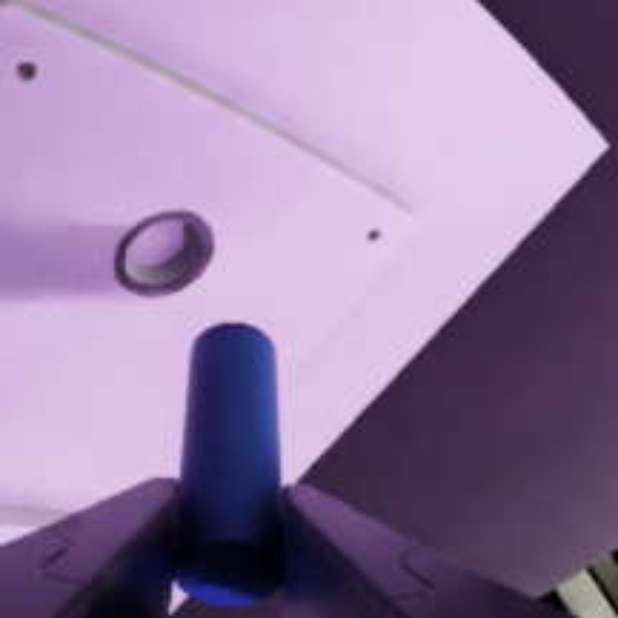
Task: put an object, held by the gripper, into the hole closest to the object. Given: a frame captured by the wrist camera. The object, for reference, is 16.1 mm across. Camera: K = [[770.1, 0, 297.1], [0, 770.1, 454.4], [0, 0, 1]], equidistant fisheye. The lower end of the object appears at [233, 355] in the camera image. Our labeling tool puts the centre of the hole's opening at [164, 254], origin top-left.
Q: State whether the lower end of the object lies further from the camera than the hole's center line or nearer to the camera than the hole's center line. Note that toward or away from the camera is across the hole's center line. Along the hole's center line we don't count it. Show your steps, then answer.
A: Leading end at [233, 355], hole at [164, 254]
Gap along the axis ≈ 29.4 mm
Pushed straight in, it lands at [182, 261]
Its miss has a component of 14.6 px further from the camera
Scale that way ≈ 3.57 px/mm
Offset = 14.6 / 3.57 = 4.1 mm
So: Further
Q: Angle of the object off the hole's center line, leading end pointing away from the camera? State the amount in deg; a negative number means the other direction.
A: 15
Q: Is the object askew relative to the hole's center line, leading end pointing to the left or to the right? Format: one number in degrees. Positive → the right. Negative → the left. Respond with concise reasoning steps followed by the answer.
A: Leading end at [233, 355]
30 mm back along its center line: [230, 475]
If it were straight, that would be at [300, 479]
The difference has a component of 59.4 px to the left
At about 6.25 px/mm, that's 59.4 / 6.25 = 9.5 mm
Its back end leans asin(9.5 / 30) = 18° that way, so its leading end points to the right
So: 18
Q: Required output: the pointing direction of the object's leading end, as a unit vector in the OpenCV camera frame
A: [-0.04, -0.72, 0.69]
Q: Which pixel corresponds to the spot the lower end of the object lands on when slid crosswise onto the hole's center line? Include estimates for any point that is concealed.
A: [213, 349]
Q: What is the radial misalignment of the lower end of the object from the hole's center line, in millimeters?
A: 4.9 mm
